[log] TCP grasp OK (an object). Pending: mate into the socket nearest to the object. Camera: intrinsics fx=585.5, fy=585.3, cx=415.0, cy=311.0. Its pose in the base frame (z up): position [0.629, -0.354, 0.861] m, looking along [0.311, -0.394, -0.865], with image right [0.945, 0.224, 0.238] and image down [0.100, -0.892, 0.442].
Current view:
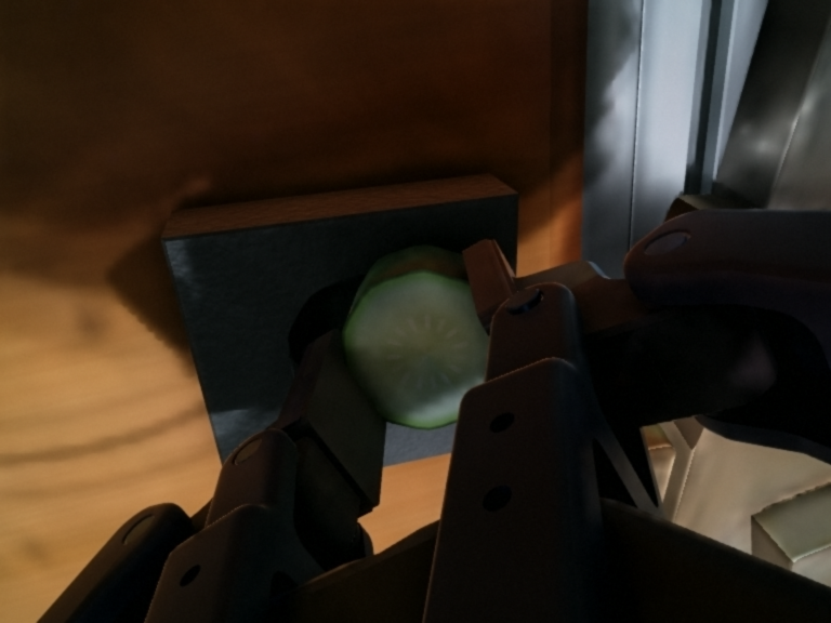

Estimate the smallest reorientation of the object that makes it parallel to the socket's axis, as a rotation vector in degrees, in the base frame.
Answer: [3, 17, 0]
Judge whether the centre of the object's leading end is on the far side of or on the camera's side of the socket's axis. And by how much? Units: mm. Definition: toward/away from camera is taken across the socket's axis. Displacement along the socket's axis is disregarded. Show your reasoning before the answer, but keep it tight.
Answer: Leading end at [427, 318], socket at [368, 348]
Gap along the axis ≈ 6.7 mm
Pushed straight in, it lands at [420, 306]
Its miss has a component of 16.9 px towards the camera
Scale that way ≈ 3.47 px/mm
Offset = 16.9 / 3.47 = 4.9 mm
Answer: 4.9 mm to the camera's side
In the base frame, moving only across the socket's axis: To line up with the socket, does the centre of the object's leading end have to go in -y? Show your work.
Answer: Move right ≈ -16.0 mm, along [0.84, 0.55, 0.00]
Move away from the camera ≈ 4.9 mm, along [0.55, -0.84, 0.00]
y: -16.0 × 0.55 + 4.9 × -0.84 = -12.9 mm
Answer: yes
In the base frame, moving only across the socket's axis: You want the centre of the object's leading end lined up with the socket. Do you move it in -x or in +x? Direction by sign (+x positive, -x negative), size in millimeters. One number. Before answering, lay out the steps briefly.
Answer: Move right ≈ -16.0 mm, along [0.84, 0.55, 0.00]
Move away from the camera ≈ 4.9 mm, along [0.55, -0.84, 0.00]
x: -16.0 × 0.84 + 4.9 × 0.55 = -10.7 mm
Answer: -10.7
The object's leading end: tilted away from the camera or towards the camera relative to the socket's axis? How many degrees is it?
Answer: 12° away
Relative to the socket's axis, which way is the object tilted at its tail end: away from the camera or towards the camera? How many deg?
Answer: 12° towards
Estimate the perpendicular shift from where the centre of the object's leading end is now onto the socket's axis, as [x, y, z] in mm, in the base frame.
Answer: [-10.7, -12.9, 0.0]
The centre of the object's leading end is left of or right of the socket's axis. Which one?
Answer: right
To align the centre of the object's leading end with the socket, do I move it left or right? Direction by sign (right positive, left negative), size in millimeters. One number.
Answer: -16.0
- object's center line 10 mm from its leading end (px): [426, 335]
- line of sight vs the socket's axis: 32°
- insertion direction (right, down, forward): [-0.24, -0.44, 0.86]
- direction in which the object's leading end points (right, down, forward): [0.03, -0.35, 0.94]
